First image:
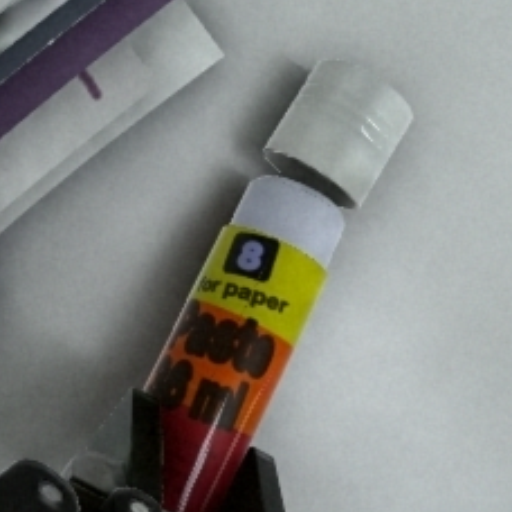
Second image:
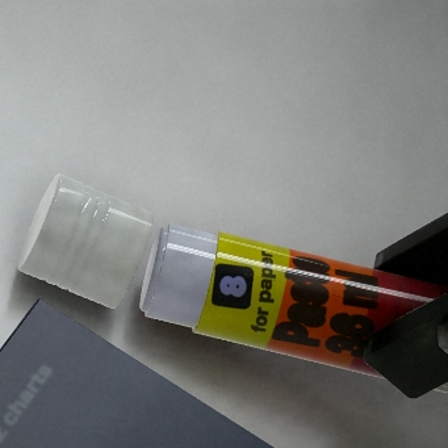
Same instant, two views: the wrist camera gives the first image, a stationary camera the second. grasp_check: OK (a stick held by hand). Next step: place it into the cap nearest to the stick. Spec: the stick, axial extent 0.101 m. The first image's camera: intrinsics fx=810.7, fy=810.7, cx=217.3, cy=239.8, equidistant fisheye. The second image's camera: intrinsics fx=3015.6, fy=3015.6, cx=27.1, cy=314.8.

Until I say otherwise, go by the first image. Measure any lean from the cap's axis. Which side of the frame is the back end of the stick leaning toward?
Right
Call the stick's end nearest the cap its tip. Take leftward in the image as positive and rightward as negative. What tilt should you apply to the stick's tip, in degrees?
-6°
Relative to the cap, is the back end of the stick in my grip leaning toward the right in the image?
Yes
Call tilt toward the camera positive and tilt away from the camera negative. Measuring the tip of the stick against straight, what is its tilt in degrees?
-8°
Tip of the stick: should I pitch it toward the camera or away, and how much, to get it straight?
Toward, 8°
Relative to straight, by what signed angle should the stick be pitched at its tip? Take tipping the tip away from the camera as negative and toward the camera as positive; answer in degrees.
+8°
